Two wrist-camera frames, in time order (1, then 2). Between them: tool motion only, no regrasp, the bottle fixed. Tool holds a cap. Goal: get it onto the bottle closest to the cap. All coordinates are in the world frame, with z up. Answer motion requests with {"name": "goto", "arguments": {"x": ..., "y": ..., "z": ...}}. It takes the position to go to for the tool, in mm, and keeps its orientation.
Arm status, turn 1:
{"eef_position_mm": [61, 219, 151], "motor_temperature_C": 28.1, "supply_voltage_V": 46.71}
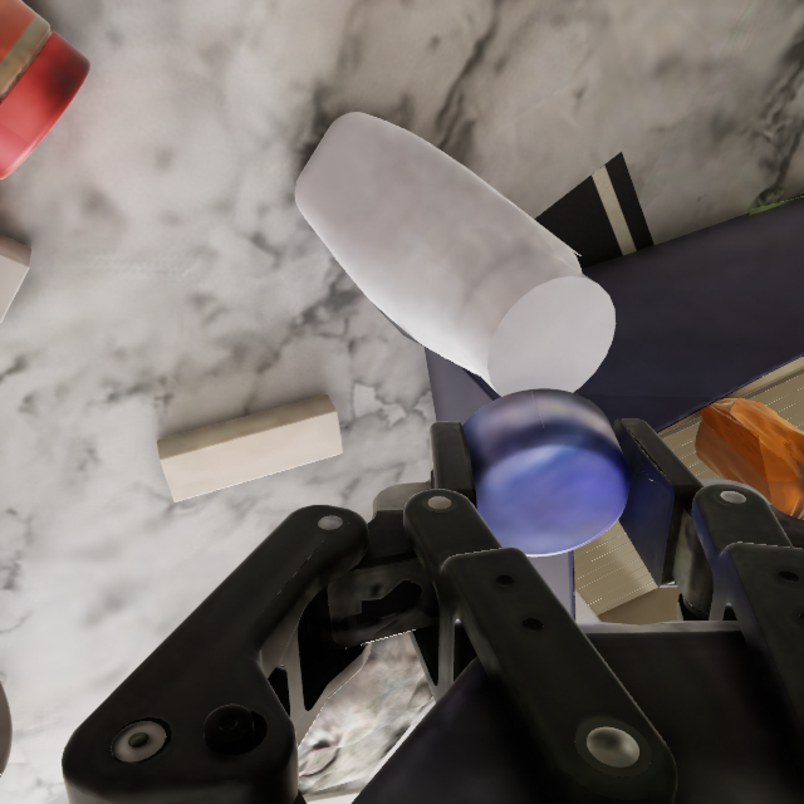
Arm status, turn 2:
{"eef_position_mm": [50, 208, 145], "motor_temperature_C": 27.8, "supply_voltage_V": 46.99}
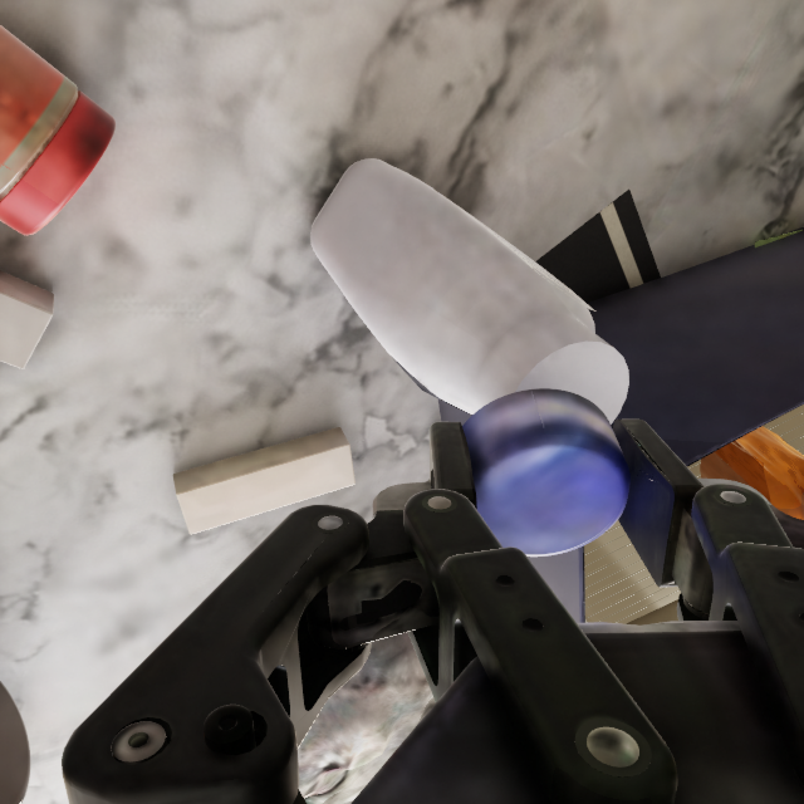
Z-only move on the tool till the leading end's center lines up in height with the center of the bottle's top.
{"name": "goto", "arguments": {"x": 50, "y": 208, "z": 134}}
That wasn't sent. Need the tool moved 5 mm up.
{"name": "goto", "arguments": {"x": 50, "y": 208, "z": 150}}
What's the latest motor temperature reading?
27.8 C
